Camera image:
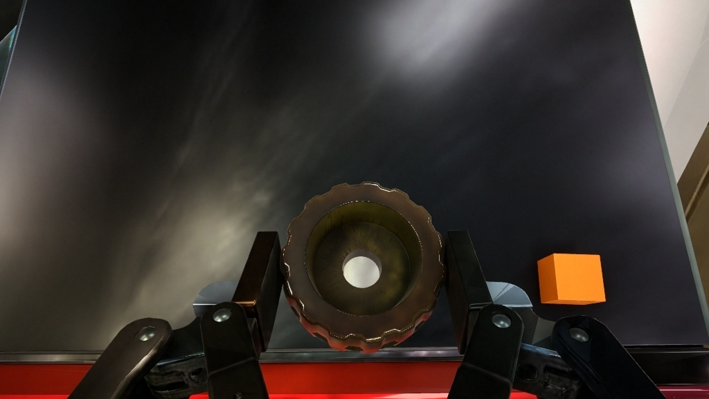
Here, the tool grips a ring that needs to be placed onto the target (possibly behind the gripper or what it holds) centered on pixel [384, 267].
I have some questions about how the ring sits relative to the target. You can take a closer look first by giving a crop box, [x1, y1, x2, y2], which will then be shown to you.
[220, 149, 470, 399]
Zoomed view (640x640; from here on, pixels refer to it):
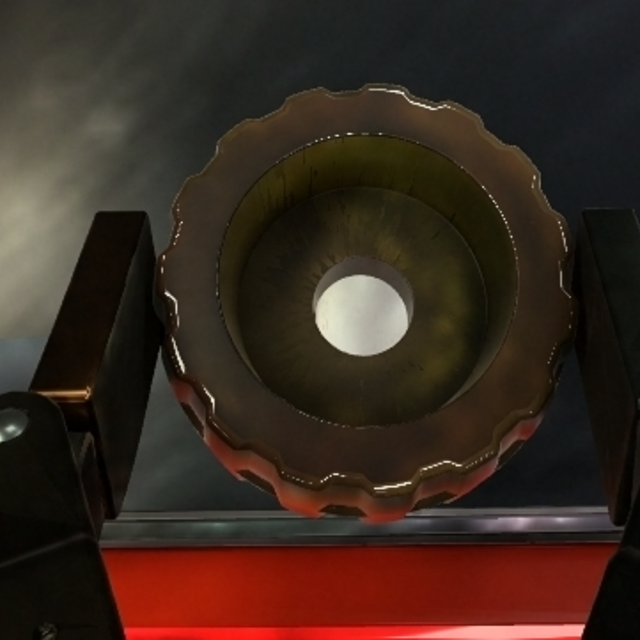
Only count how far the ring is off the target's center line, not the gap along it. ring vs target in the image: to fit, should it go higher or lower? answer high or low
high
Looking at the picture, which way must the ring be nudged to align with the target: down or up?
Up
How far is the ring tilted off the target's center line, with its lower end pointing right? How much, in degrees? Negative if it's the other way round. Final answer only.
-1
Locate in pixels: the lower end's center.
(360, 322)
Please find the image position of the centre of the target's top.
(421, 303)
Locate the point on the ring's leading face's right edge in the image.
(550, 323)
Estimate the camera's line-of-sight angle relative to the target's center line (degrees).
9°
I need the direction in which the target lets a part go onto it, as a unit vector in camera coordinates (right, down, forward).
[0.01, 0.29, 0.96]
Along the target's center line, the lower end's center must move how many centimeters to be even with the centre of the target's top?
Unclear when looking along the axis: probably 0.10 to 2.10 cm. A look from the side would help.
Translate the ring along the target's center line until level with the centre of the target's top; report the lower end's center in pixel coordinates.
(360, 328)
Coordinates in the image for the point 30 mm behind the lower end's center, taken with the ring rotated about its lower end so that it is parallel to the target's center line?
(362, 296)
